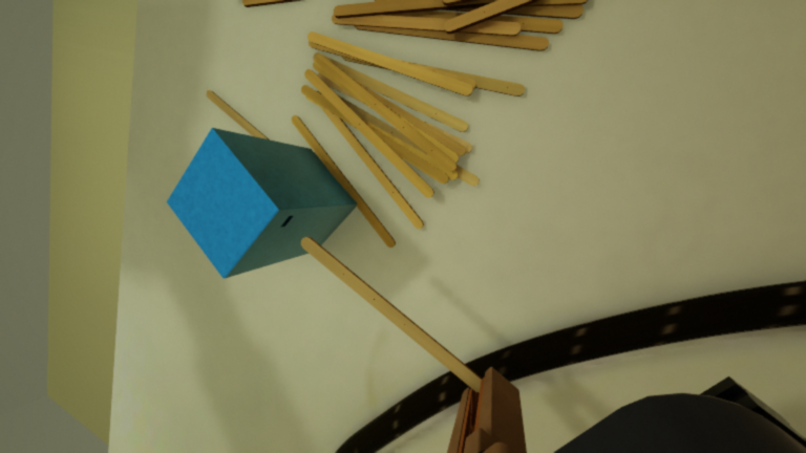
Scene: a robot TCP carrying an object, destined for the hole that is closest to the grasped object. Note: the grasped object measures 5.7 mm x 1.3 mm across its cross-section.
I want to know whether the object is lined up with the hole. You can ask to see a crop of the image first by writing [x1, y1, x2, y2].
[250, 190, 360, 300]
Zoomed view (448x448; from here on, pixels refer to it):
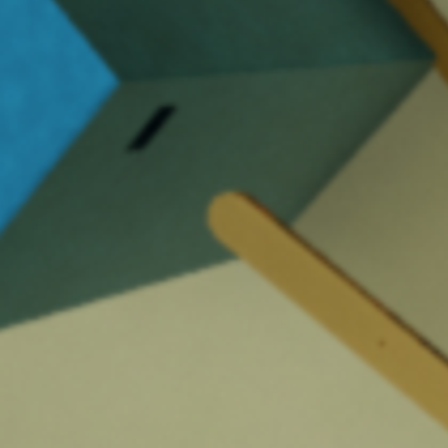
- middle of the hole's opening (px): [151, 128]
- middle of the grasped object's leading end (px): [215, 201]
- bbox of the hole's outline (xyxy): [123, 104, 179, 152]
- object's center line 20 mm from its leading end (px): [356, 319]
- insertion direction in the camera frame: [-0.66, -0.74, 0.16]
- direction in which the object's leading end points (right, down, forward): [-0.78, -0.62, 0.10]
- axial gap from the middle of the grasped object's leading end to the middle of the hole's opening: 12.7 mm
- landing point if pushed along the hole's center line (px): [144, 114]
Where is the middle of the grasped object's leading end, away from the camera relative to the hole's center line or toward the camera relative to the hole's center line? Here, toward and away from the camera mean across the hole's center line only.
toward
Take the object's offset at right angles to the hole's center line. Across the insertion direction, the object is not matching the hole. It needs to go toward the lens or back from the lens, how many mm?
Back from the lens, 4.2 mm.
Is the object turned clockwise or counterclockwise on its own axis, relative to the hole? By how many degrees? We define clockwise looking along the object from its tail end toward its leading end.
Can't tell exactly from this view: probably between 19 degrees clockwise and 18 degrees counterclockwise. I'd look again from closer, or from another side.
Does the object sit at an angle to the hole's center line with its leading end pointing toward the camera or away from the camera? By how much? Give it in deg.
0 degrees
